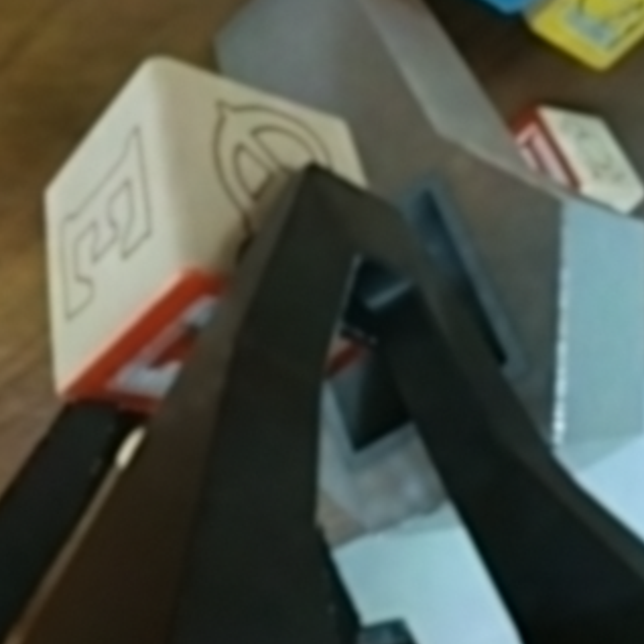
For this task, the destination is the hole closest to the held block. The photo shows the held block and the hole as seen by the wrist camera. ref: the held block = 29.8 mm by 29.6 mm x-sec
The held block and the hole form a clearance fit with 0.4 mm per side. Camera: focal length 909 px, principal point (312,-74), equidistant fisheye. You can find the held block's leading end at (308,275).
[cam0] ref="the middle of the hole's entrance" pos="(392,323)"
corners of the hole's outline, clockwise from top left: (297,289), (429,187), (508,361), (353,455)
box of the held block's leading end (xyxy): [228, 121, 416, 426]
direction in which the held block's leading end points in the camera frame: [0.78, 0.38, 0.50]
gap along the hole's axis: 24.2 mm
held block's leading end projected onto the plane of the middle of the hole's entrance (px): (423,296)
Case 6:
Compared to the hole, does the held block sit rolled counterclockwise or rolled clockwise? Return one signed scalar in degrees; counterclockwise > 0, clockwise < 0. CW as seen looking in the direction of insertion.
0
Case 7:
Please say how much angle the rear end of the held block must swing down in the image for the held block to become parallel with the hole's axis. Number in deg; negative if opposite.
1
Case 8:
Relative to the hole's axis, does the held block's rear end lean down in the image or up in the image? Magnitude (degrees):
up, 1°
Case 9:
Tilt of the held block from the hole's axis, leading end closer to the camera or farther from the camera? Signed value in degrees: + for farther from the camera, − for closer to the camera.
-8
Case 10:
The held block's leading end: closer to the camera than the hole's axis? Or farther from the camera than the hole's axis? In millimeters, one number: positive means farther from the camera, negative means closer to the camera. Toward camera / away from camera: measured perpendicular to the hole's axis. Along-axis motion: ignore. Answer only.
-5.1
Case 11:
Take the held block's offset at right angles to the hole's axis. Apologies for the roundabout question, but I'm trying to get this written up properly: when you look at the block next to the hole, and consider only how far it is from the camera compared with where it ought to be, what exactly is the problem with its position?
It's too close to the camera
